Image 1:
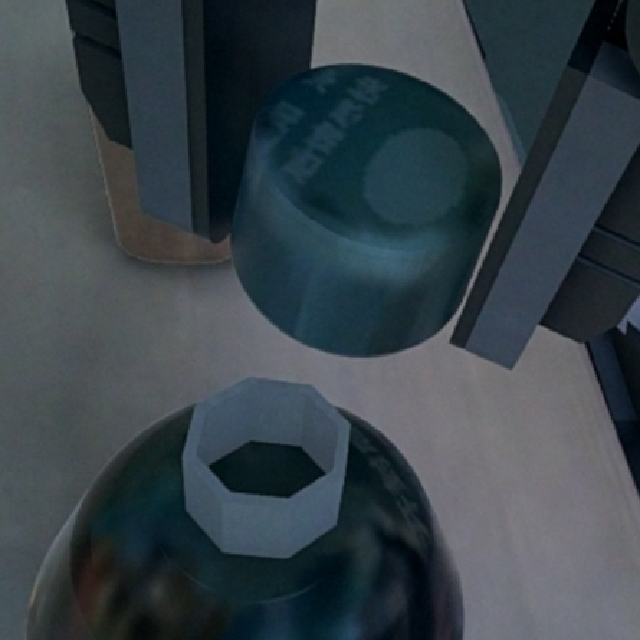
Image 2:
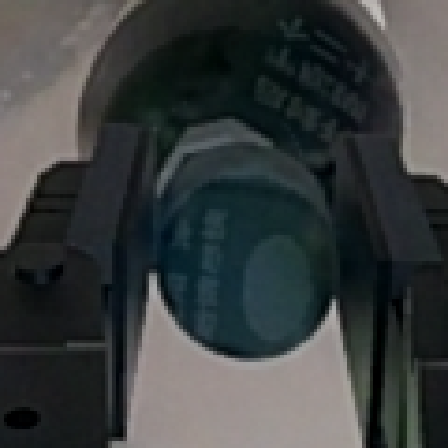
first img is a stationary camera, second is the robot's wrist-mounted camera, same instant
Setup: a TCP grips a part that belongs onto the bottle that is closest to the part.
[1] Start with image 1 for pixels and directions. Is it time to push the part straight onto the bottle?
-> Not yet. Tilt the part's rear end 5° to the left and 4° away from the viewer, pivoting on its leading end. Move the part 7 mm to the left and 2 mm toward the viewer. Then push it straight on.
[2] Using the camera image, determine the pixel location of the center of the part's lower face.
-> (352, 264)
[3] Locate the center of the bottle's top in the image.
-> (269, 439)
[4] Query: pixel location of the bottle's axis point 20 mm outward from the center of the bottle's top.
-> (275, 328)
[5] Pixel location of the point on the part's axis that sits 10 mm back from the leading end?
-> (371, 192)
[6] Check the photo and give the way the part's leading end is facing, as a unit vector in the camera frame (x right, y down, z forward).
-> [-0.33, 0.55, 0.77]
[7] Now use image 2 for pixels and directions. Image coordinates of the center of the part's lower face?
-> (242, 229)
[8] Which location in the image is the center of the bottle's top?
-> (217, 197)
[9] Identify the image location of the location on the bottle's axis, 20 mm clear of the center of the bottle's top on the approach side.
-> (204, 238)
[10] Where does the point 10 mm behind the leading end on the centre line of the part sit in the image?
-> (244, 257)
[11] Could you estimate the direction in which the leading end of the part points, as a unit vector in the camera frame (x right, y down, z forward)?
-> [0.04, -0.13, 0.99]
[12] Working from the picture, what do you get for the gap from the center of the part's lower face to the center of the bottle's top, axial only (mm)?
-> 28
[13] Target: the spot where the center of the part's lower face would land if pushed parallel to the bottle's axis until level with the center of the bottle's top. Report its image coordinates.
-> (254, 171)
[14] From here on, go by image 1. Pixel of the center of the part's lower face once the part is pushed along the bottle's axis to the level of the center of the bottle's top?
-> (330, 428)
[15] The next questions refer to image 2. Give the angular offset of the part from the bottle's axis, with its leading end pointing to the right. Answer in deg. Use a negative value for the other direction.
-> -6
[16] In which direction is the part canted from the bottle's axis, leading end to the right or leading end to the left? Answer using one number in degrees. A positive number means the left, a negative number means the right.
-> 6
